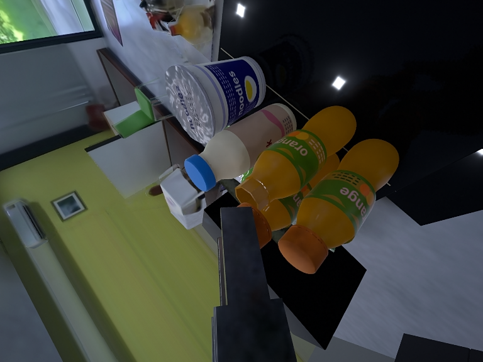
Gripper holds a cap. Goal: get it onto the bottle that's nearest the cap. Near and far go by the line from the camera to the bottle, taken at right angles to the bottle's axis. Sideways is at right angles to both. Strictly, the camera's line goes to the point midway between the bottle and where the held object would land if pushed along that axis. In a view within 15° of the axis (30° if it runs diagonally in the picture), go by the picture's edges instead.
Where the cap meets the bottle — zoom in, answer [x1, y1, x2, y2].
[230, 160, 360, 290]
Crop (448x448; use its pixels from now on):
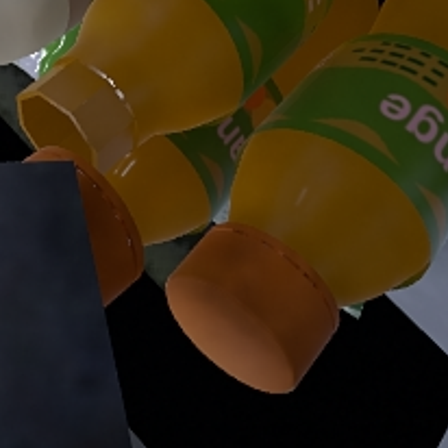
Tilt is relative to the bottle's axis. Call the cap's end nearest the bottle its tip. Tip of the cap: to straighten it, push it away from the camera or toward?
Toward
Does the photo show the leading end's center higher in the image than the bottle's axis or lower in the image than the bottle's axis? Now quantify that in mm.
lower, 16.5 mm
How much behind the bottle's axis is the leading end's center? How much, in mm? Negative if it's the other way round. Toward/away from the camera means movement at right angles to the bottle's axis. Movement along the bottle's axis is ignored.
-9.1
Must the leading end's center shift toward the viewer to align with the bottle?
no
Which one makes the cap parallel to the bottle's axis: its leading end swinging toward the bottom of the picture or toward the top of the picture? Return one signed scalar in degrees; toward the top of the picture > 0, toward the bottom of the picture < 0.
6
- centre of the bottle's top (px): (55, 137)
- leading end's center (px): (85, 214)
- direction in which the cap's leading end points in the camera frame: [0.74, -0.43, 0.51]
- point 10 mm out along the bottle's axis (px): (24, 163)
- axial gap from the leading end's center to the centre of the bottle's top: 10.7 mm
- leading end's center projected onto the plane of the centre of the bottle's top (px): (119, 182)
